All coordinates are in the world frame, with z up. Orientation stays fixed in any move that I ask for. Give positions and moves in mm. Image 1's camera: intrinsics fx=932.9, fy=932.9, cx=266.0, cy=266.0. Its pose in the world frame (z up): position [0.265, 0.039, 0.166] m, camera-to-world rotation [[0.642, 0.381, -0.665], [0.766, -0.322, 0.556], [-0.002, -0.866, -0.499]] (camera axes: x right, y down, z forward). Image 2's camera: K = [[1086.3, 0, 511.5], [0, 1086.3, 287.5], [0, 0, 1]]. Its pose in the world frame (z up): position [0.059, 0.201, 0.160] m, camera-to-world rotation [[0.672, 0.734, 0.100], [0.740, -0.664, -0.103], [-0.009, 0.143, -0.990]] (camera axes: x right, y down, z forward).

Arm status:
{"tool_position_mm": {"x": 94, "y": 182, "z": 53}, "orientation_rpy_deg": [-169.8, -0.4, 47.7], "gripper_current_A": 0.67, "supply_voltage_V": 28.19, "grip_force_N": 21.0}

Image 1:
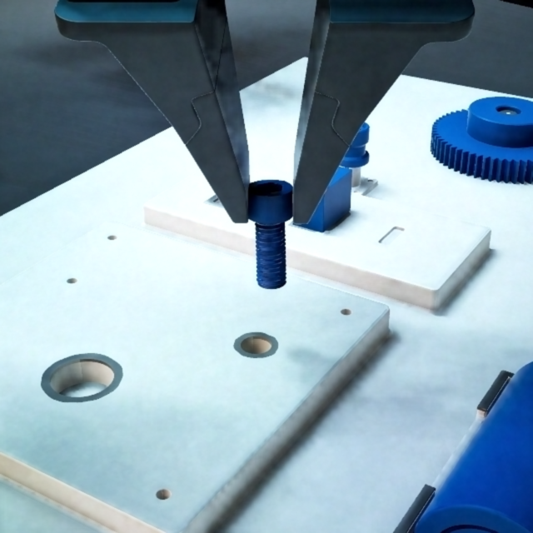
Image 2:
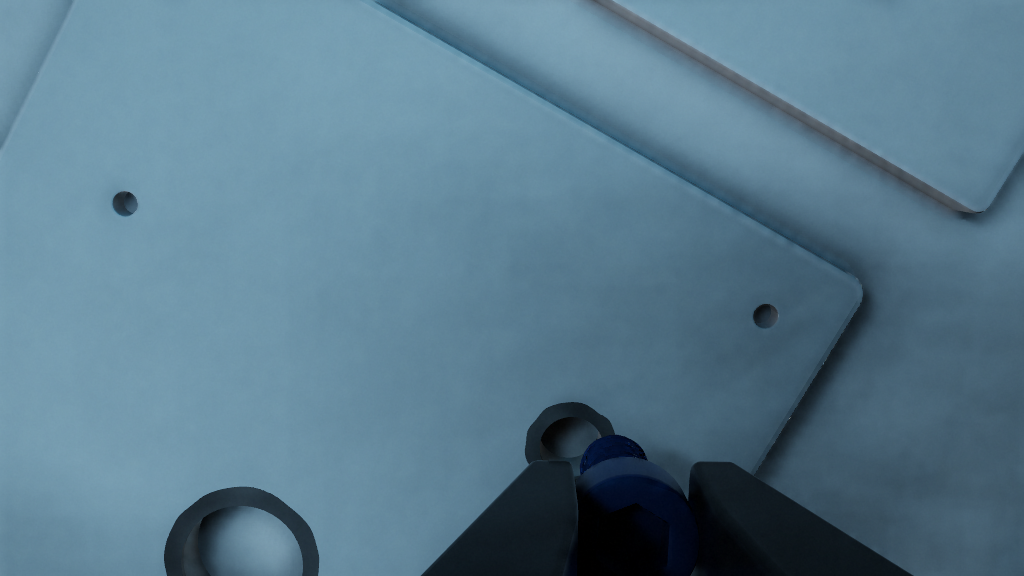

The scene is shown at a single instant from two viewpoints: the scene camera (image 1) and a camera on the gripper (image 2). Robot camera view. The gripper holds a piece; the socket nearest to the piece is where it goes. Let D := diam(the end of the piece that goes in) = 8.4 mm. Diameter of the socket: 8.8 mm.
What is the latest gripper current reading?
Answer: 0.67 A
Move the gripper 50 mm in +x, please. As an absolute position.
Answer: {"x": 144, "y": 182, "z": 53}
